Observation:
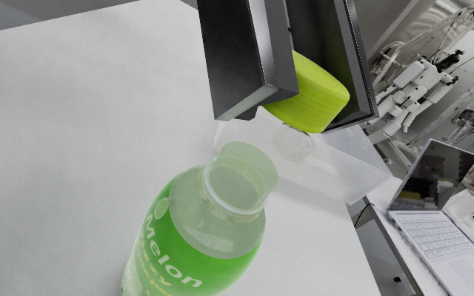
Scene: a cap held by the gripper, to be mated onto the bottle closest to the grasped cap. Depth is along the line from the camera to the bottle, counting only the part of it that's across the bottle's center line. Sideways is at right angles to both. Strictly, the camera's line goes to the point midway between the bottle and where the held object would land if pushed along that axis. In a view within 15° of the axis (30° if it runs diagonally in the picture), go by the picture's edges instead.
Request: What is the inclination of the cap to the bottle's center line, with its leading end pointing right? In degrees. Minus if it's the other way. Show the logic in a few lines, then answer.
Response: Leading end at x=286, y=102
10 mm back along its center line: x=304, y=76
If it were straight, that would be at x=304, y=76
The difference has a component of 0.0 px right
At about 3.24 px/mm, that's 0.0 / 3.24 = 0.0 mm
Its back end leans asin(0.0 / 10) = 0° that way
Answer: 0
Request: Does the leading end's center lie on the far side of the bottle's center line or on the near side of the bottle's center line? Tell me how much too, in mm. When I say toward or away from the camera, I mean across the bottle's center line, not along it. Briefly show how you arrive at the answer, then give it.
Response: Leading end at x=286, y=102, bottle at x=250, y=164
Gap along the axis ≈ 26.7 mm
Pushed straight on, it lands at x=249, y=154
Its miss has a component of 7.6 px to the far side
Scale that way ≈ 1.5 px/mm
Offset = 7.6 / 1.5 = 5.1 mm
Answer: 5.1 mm to the far side
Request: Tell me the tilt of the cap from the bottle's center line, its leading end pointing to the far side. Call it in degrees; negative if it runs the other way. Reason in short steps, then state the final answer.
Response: Leading end at x=286, y=102
10 mm back along its center line: x=304, y=76
If it were straight, that would be at x=304, y=76
The difference has a component of 0.1 px to the far side
At about 0.73 px/mm, that's 0.1 / 0.73 = 0.1 mm
Its back end leans asin(0.1 / 10) = 1° that way, so its leading end points to the near side
Answer: -1
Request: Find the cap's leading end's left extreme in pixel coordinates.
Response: x=249, y=77
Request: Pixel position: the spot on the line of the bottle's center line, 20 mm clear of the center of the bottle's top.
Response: x=278, y=127
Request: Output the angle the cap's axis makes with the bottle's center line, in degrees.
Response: 1
